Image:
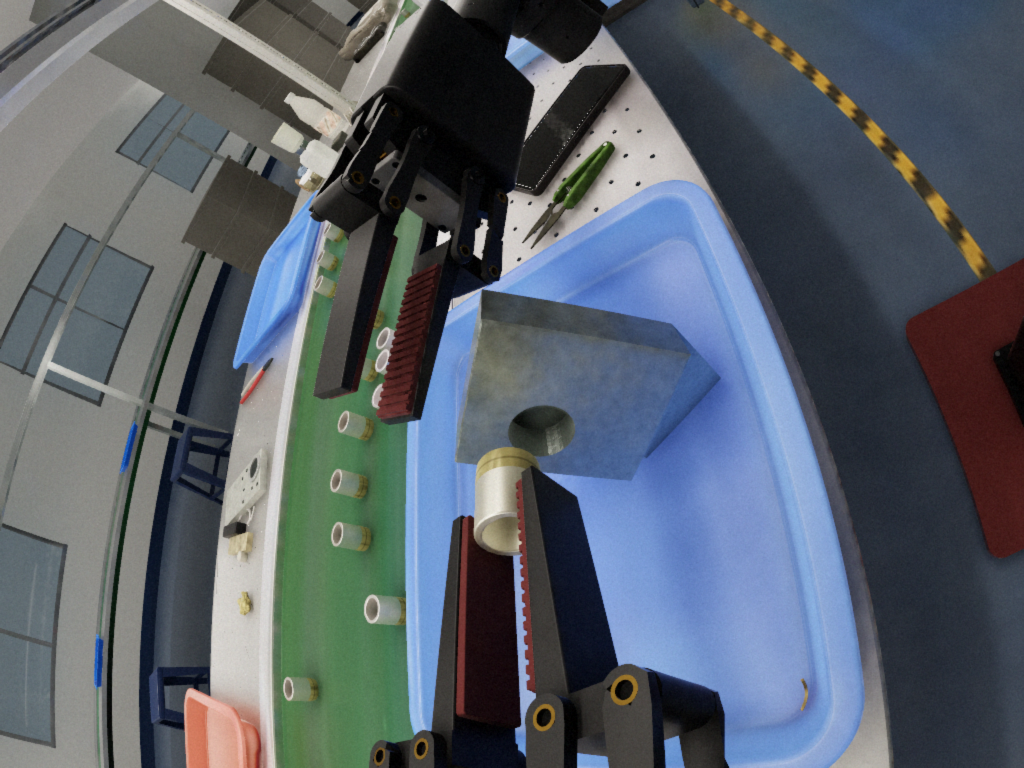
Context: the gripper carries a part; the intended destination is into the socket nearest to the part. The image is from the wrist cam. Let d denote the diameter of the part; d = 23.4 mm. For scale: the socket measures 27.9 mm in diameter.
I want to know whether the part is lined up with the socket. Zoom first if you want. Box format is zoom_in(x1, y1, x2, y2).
zoom_in(370, 320, 650, 600)
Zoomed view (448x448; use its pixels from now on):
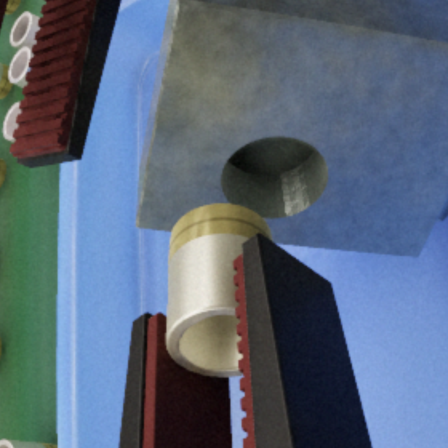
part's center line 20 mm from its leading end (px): [223, 307]
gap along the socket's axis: 27.6 mm
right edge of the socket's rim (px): [328, 174]
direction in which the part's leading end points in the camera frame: [-0.03, -0.56, 0.83]

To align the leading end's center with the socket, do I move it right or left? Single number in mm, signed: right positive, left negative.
14.3
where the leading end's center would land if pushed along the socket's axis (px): [217, 163]
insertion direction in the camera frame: [-0.04, -0.58, 0.82]
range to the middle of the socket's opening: 20.6 cm

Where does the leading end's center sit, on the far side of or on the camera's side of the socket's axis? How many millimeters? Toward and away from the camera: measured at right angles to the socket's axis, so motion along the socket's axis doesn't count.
7.1 mm to the camera's side

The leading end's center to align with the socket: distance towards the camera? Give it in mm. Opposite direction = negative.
-7.1
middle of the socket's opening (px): [274, 179]
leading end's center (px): [221, 241]
